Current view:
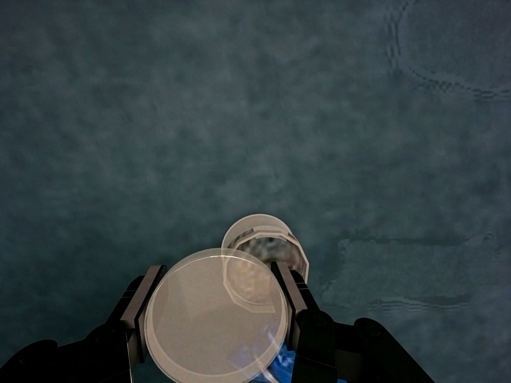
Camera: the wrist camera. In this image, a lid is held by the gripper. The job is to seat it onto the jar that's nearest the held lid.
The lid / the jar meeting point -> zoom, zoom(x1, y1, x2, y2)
zoom(70, 93, 360, 383)
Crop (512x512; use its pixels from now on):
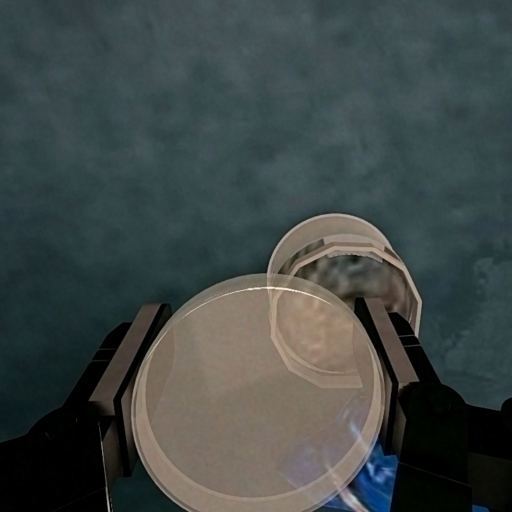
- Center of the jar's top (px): (347, 319)
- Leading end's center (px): (263, 388)
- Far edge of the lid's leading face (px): (281, 497)
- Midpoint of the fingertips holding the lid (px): (265, 328)
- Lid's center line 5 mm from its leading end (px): (263, 400)
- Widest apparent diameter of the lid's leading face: 241 px
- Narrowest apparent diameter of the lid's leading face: 222 px
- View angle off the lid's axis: 30°
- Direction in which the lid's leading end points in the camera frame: [-0.12, -0.05, 0.99]
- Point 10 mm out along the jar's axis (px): (353, 335)
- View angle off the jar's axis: 30°

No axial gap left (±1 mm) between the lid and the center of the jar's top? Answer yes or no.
No
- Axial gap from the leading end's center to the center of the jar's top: 33 mm
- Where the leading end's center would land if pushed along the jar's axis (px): (266, 322)
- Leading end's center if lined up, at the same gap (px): (369, 382)
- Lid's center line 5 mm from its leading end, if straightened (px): (263, 402)

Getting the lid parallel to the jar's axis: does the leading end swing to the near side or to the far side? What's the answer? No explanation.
Near side

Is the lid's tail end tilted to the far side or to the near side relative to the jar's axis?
Near side

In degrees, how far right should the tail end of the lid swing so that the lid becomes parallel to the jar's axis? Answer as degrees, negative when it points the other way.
-1

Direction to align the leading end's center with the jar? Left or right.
Right

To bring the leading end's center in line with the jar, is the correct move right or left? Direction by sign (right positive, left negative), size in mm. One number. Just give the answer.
27

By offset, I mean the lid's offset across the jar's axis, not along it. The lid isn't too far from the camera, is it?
No, it isn't.
